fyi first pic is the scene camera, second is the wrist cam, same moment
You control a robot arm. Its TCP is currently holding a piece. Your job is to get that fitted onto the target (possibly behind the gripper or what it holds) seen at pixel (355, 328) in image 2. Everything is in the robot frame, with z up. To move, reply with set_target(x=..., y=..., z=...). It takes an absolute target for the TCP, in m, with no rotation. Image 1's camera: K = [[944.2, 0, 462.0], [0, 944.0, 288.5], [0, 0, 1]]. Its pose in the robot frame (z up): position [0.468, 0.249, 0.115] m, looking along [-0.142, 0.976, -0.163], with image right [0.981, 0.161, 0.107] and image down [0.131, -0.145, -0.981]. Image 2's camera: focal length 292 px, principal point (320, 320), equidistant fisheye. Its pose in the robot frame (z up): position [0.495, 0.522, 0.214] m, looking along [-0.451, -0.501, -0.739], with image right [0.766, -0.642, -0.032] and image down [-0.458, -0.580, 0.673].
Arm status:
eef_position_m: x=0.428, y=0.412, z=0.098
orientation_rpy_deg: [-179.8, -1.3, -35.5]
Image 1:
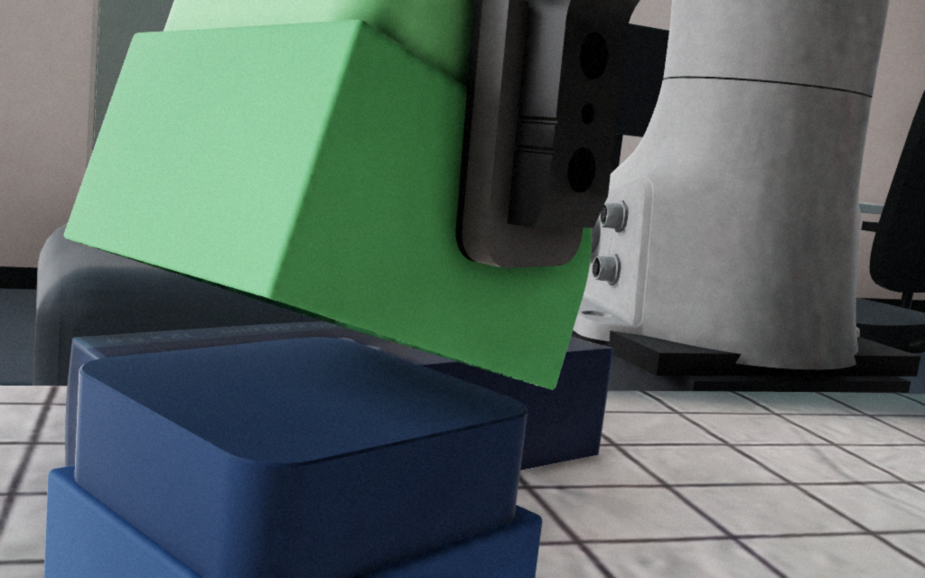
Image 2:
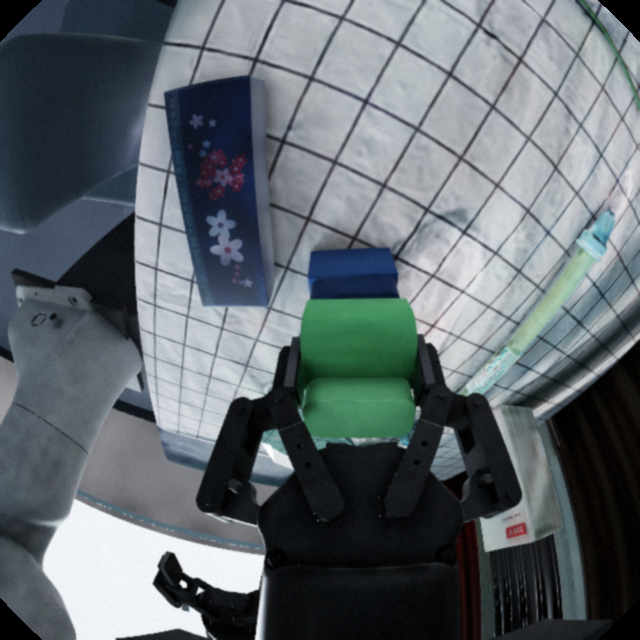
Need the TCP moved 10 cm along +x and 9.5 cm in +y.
set_target(x=0.528, y=0.507, z=0.098)
